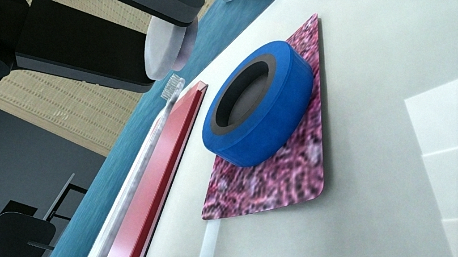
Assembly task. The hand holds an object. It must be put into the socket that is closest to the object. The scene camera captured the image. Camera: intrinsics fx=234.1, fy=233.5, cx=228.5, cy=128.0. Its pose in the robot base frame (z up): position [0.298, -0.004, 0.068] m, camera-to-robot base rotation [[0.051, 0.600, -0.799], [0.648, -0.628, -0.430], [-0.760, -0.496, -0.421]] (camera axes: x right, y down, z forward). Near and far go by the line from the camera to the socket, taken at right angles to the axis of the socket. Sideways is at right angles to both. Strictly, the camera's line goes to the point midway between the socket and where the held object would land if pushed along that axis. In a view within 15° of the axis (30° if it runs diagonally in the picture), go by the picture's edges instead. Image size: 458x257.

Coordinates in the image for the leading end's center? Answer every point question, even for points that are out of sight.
(184,42)
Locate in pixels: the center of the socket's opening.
(239,93)
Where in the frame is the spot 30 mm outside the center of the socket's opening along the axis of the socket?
(173,43)
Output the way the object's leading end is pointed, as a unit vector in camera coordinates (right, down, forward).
[0.82, 0.18, 0.54]
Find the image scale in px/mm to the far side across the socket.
1.0
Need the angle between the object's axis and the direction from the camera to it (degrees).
72.7°
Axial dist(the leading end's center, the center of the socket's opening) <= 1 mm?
no
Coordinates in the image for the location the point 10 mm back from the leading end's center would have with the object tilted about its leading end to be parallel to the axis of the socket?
(157,22)
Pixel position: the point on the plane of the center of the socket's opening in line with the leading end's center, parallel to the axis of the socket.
(245,89)
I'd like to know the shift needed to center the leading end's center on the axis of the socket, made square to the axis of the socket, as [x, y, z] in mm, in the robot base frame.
[-1.3, -3.0, 0.0]
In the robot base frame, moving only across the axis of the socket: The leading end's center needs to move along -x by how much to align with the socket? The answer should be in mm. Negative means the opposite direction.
1.3
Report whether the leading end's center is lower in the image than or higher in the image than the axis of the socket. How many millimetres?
higher, 2.4 mm
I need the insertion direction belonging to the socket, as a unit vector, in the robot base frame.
[0.00, 0.00, -1.00]
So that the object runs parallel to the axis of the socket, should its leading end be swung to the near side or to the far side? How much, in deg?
near side, 12.7°
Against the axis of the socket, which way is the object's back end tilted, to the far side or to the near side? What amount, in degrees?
near side, 12.7°
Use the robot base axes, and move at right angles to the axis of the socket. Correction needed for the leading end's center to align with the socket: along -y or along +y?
-y
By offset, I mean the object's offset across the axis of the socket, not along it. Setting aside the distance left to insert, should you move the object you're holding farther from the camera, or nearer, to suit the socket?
Farther
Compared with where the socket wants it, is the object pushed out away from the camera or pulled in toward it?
Pulled in
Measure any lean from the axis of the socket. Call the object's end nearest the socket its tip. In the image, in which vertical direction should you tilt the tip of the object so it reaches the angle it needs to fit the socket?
Down
